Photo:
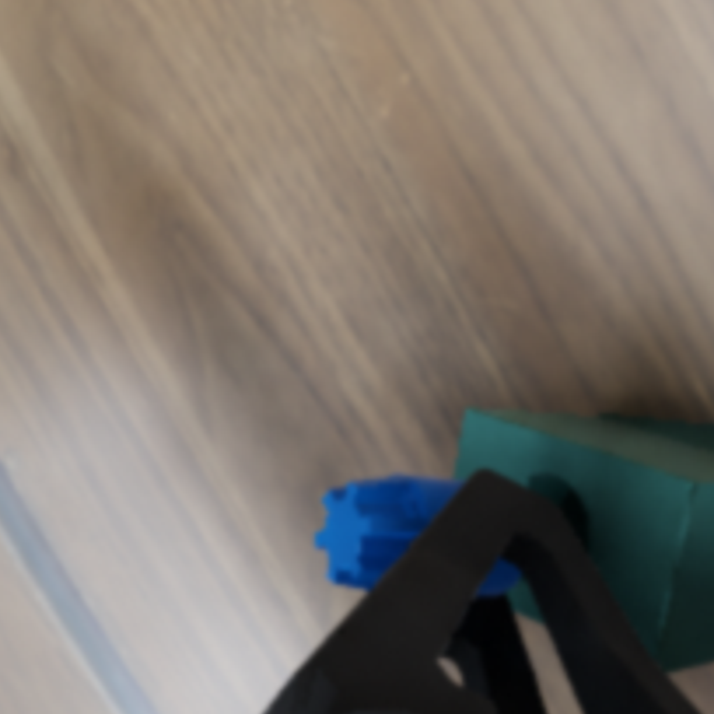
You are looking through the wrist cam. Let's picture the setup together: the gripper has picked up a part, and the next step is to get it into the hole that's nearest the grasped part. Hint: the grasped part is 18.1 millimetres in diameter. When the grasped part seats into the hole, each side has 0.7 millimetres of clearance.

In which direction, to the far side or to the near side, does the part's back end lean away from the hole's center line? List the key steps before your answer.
If it were straight, the part would be seen about 44° from end-on
It's seen about 50° from end-on
Its back end leans 50 - 44 = 6° to the far side, so its leading end points to the near side
So: Far side
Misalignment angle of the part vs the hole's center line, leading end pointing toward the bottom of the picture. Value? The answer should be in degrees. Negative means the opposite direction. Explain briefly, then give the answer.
Leading end at (494,539)
20 mm back along its center line: (390,535)
If it were straight, that would be at (399,545)
The difference has a component of 10.7 px toward the top of the picture
At about 6.82 px/mm, that's 10.7 / 6.82 = 1.6 mm
Its back end leans asin(1.6 / 20) = 5° that way, so its leading end points toward the bottom of the picture
So: 5
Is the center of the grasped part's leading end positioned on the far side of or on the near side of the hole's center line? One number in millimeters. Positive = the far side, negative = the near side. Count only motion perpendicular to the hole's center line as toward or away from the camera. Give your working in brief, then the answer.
Leading end at (494,539), hole at (543,531)
Gap along the axis ≈ 12.2 mm
Pushed straight in, it lands at (545,536)
Its miss has a component of 1.3 px to the near side
Scale that way ≈ 4.47 px/mm
Offset = 1.3 / 4.47 = 0.3 mm
So: -0.3
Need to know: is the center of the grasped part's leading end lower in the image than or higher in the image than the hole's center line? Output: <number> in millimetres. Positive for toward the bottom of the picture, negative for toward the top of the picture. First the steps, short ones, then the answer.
Leading end at (494,539), hole at (543,531)
Gap along the axis ≈ 12.2 mm
Pushed straight in, it lands at (545,536)
Its miss has a component of 5.7 px toward the bottom of the picture
Scale that way ≈ 5.97 px/mm
Offset = 5.7 / 5.97 = 1.0 mm
So: 1.0
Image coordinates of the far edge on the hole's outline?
(501,533)
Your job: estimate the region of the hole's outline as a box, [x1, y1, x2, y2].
[501, 473, 588, 588]
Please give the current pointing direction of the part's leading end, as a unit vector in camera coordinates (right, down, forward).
[0.79, 0.02, 0.61]
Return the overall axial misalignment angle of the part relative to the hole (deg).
7°
